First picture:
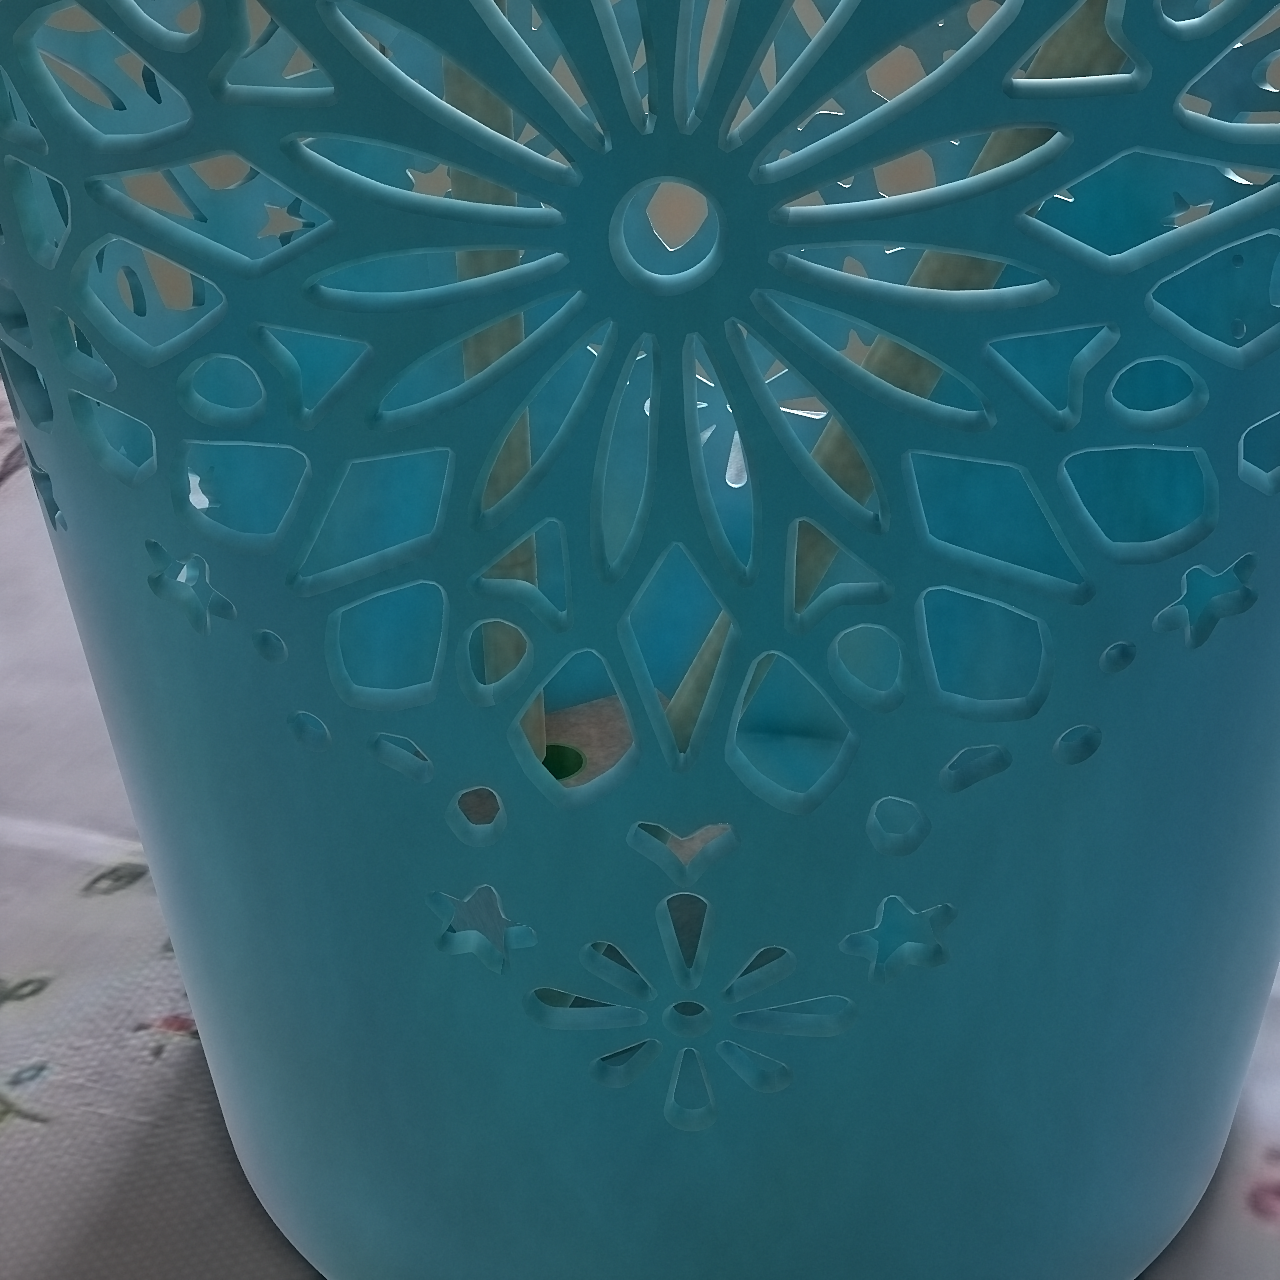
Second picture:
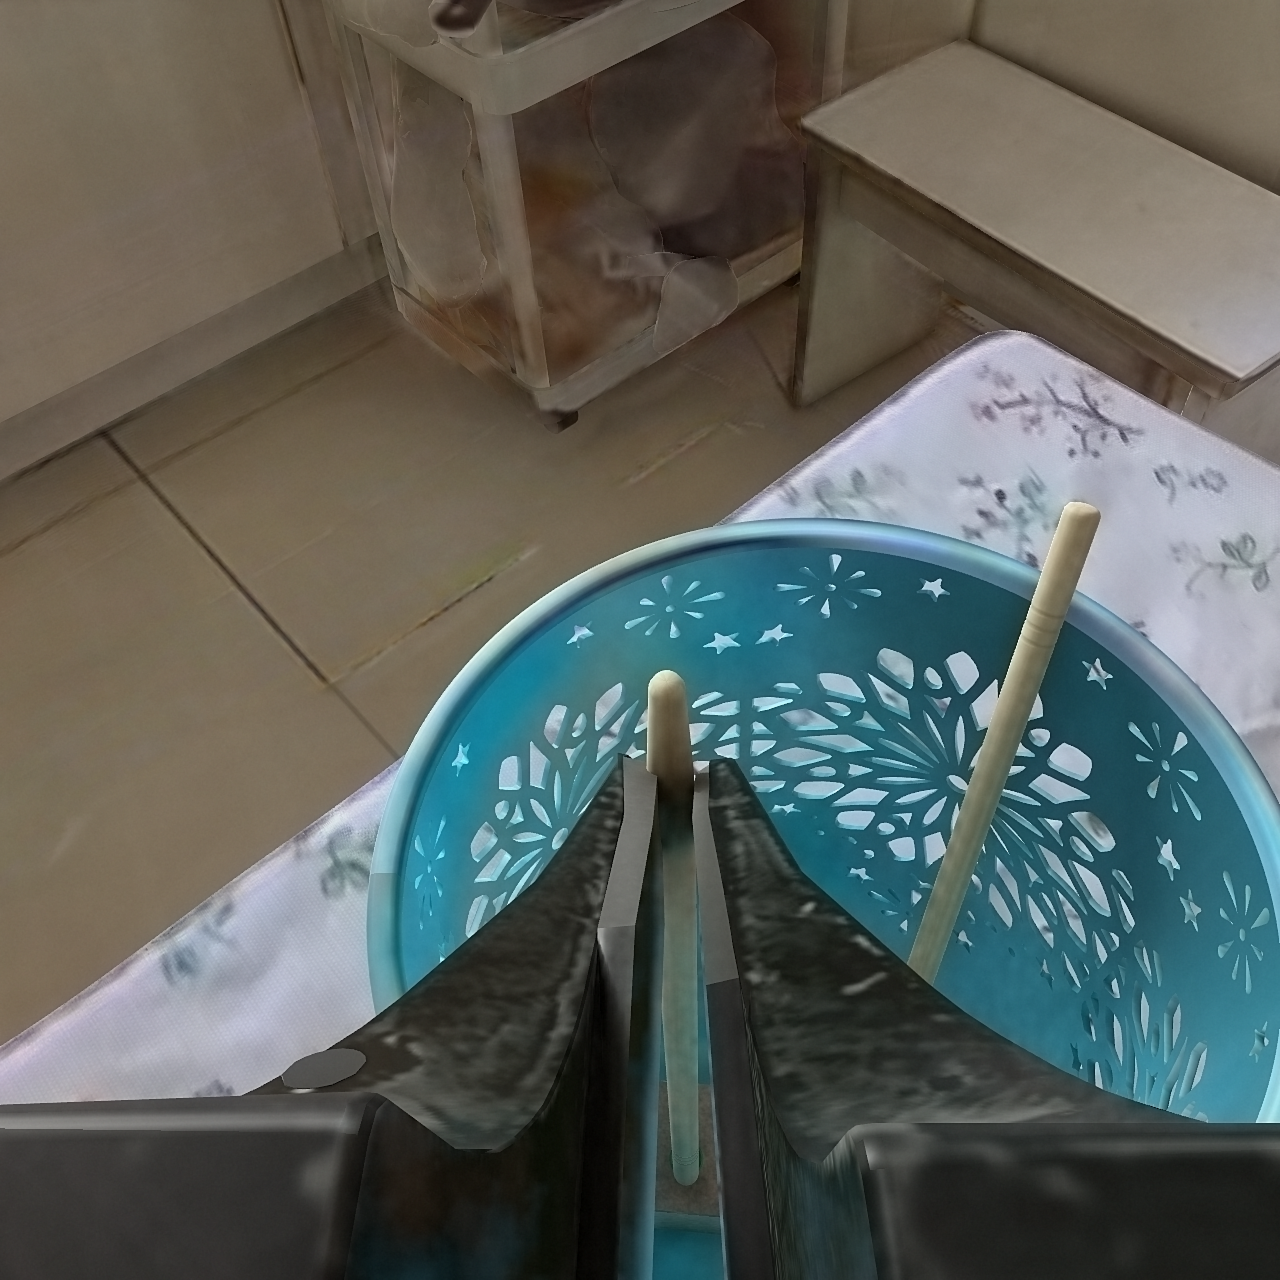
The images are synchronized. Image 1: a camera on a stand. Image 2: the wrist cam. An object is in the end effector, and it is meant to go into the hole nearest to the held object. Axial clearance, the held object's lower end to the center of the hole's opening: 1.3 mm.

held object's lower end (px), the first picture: (519, 761)
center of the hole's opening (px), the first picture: (549, 762)
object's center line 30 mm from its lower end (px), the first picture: (502, 494)
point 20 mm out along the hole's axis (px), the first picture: (538, 589)
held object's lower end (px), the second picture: (686, 1173)
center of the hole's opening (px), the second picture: (686, 1158)
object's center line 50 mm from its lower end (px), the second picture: (683, 1105)
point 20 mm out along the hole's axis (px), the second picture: (683, 1133)
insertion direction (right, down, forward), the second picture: [0.06, 0.60, 0.79]
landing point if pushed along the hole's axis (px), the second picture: (686, 1174)
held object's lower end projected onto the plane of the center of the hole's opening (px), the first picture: (520, 772)

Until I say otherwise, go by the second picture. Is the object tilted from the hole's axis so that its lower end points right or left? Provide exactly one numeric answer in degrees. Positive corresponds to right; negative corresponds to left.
-1

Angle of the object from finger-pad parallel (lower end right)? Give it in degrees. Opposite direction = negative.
0

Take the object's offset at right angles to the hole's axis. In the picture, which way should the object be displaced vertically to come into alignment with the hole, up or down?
Up

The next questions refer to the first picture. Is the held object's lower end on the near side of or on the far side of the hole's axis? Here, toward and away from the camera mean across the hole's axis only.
near side

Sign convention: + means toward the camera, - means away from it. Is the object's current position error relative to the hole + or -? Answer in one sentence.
The error is +.
